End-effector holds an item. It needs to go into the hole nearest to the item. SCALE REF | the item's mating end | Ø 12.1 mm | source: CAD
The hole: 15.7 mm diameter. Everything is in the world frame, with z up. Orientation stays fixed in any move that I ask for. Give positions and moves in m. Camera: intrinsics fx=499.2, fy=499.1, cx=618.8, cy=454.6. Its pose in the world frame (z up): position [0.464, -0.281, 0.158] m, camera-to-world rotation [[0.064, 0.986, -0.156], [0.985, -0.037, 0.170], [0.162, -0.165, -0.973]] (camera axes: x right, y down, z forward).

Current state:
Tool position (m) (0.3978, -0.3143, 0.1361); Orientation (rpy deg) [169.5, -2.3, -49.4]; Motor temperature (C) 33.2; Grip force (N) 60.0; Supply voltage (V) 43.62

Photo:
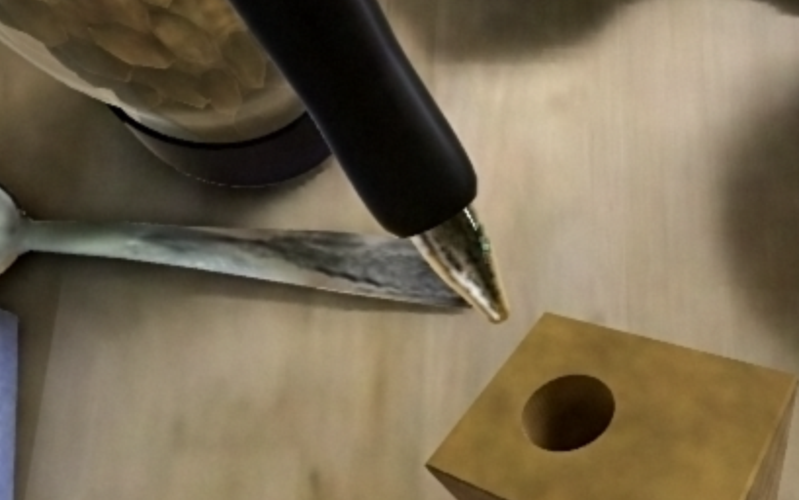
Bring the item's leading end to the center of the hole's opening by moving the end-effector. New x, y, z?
(0.4061, -0.3051, 0.1192)

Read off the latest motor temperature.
33.2 C
